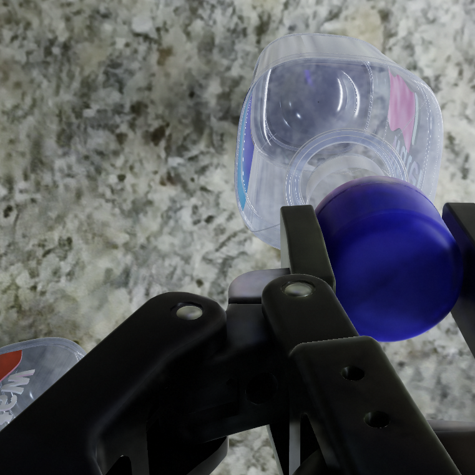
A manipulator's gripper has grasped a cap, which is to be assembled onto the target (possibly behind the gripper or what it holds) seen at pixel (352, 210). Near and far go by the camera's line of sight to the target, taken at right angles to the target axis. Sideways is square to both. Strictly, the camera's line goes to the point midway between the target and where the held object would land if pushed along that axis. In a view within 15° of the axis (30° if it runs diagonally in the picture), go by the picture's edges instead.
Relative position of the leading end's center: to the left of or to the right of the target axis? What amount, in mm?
2.3 mm right
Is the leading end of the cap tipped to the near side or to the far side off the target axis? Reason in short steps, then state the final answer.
Leading end at (373, 238)
20 mm back along its center line: (390, 279)
If it were straight, that would be at (386, 271)
The difference has a component of 9.5 px to the far side
At about 4.63 px/mm, that's 9.5 / 4.63 = 2.1 mm
Its back end leans asin(2.1 / 20) = 6° that way, so its leading end points to the near side
So: near side
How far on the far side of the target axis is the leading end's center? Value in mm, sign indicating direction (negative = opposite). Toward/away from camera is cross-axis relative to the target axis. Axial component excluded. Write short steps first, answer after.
Leading end at (373, 238), target at (352, 210)
Gap along the axis ≈ 13.3 mm
Pushed straight on, it lands at (366, 220)
Its miss has a component of 14.0 px to the far side
Scale that way ≈ 3.89 px/mm
Offset = 14.0 / 3.89 = 3.6 mm
So: 3.6
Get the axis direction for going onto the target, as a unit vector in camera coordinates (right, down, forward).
[0.07, -0.24, 0.97]
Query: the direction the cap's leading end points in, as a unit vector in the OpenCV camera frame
[0.01, -0.32, 0.95]
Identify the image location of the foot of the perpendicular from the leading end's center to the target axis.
(358, 227)
